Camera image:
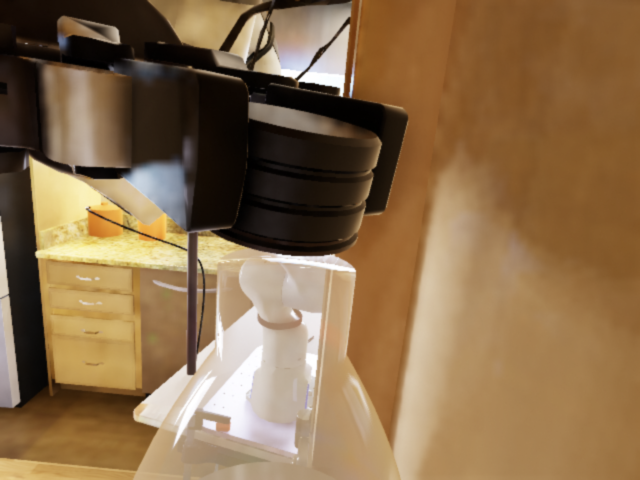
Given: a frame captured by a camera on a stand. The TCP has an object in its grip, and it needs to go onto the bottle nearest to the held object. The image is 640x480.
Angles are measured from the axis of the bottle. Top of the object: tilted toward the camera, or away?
Toward

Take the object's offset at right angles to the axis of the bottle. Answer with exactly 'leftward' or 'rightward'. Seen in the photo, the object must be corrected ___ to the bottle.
rightward

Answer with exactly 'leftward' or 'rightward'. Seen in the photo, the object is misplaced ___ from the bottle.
leftward

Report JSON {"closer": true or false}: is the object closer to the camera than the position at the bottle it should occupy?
{"closer": false}

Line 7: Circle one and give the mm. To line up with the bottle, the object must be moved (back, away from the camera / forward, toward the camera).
Forward, toward the camera, 3.6 mm

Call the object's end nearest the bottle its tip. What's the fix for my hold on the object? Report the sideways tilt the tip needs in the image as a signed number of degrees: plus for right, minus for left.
6°

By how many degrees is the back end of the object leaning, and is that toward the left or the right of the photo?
6°, toward the right.
